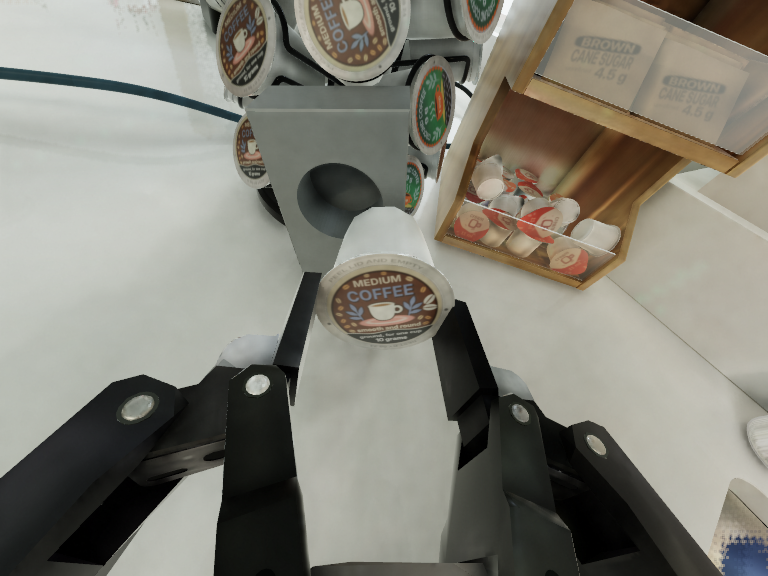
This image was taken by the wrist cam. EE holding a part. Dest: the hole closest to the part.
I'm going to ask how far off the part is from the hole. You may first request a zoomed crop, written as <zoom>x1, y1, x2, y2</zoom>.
<zoom>240, 90, 580, 430</zoom>
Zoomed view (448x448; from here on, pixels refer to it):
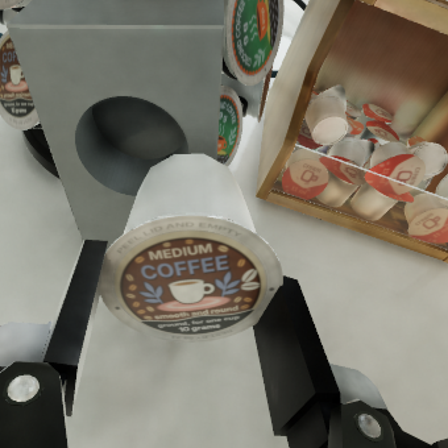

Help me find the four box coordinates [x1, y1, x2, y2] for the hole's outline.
[74, 96, 188, 196]

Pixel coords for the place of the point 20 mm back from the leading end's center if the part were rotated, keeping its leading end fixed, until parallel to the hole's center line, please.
[186, 238]

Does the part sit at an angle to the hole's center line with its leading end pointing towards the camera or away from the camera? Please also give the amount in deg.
8° away

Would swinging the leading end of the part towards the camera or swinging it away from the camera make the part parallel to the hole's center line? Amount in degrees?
8° towards

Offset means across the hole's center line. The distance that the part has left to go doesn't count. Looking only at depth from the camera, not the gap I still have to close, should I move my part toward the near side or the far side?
Toward the near side.

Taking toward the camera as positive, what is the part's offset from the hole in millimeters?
-1.4 mm

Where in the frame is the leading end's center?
[189, 198]

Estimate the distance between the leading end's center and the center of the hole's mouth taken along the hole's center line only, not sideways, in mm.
19.1

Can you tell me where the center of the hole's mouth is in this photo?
[132, 152]

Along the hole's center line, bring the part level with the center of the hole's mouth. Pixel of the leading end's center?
[192, 167]

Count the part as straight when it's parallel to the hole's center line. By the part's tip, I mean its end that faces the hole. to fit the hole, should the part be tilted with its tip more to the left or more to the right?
right
